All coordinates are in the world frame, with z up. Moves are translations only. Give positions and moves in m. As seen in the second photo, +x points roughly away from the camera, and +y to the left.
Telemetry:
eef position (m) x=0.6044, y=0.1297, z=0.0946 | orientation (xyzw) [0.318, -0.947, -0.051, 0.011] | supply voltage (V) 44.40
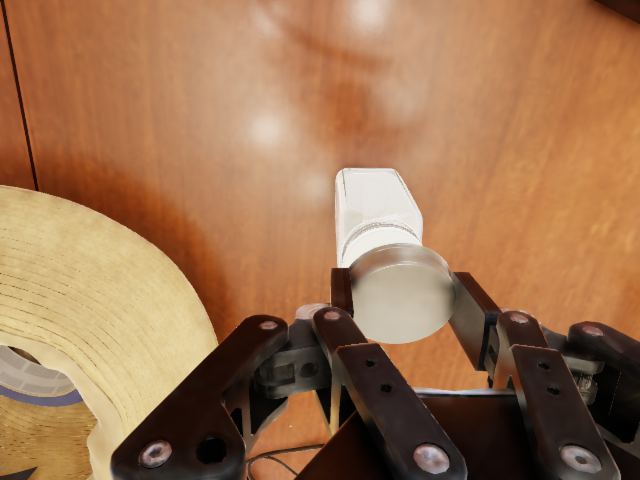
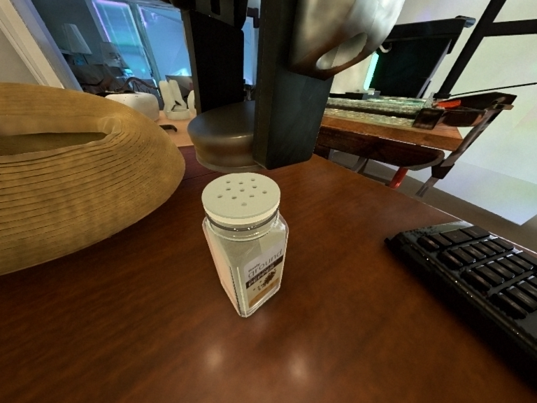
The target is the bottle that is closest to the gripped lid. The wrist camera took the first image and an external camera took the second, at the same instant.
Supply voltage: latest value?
44.40 V
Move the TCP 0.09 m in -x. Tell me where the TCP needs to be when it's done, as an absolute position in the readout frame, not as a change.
x=0.5144, y=0.1297, z=0.0946
